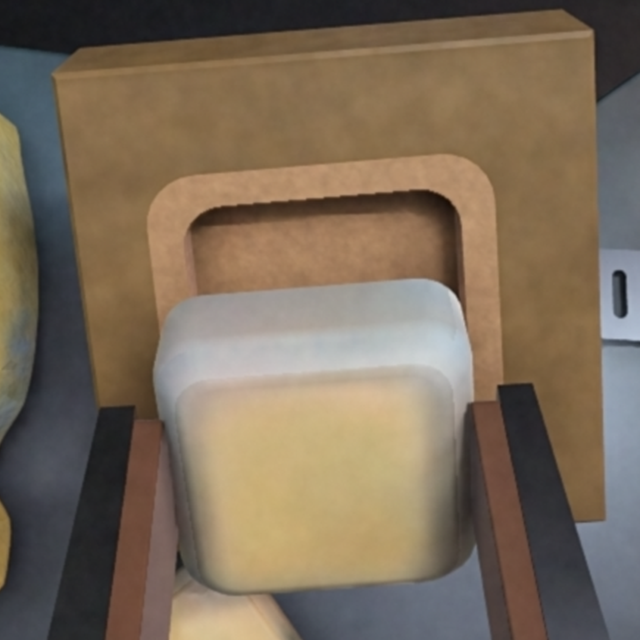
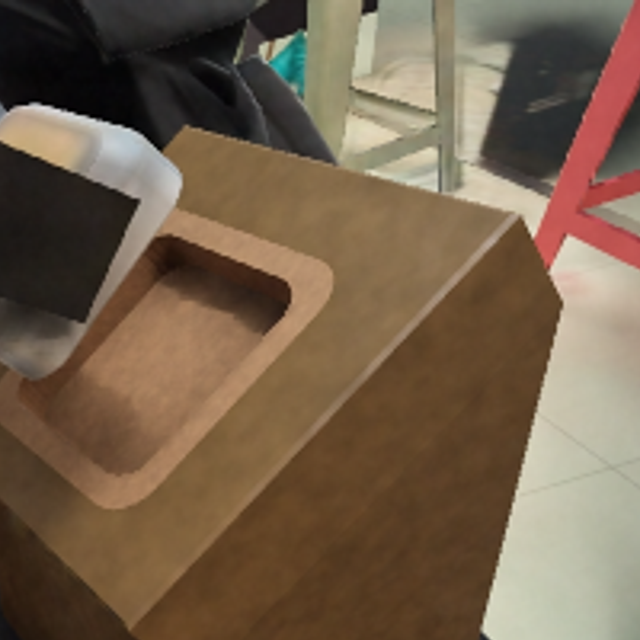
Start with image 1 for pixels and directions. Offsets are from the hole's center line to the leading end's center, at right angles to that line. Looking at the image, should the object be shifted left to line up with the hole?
No
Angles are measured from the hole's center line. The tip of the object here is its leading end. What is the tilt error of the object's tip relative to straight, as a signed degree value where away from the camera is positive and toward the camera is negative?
-8°
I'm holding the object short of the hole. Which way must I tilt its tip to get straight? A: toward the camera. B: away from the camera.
B
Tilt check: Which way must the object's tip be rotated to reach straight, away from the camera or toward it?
The tip must be rotated 8° away from the camera.
